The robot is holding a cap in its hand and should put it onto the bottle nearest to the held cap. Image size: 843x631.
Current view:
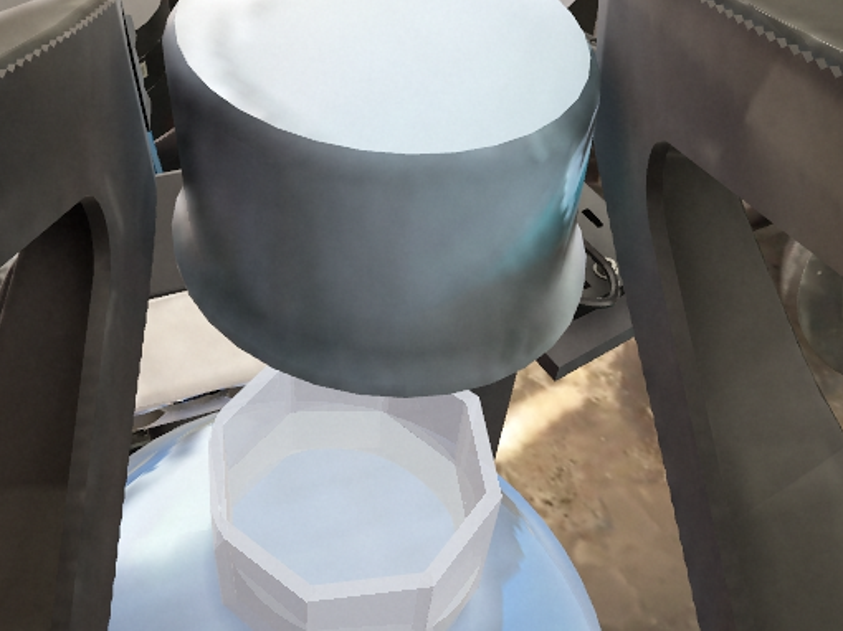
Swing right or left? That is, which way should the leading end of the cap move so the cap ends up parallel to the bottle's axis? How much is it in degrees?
Right, 1 degree
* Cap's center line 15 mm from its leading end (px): (395, 94)
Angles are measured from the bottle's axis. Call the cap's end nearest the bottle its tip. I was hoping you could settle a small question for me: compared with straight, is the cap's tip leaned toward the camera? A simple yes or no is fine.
Yes
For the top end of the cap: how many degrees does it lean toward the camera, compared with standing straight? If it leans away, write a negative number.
-4°
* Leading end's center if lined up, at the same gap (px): (366, 311)
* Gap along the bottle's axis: 21.9 mm
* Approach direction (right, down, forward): [-0.07, 0.68, 0.73]
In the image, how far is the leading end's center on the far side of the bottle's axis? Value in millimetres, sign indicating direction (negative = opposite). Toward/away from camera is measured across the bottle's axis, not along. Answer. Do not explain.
7.6
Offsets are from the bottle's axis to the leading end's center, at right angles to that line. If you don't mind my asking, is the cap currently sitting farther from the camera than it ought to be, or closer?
farther
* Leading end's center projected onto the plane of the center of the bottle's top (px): (368, 391)
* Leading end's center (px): (380, 241)
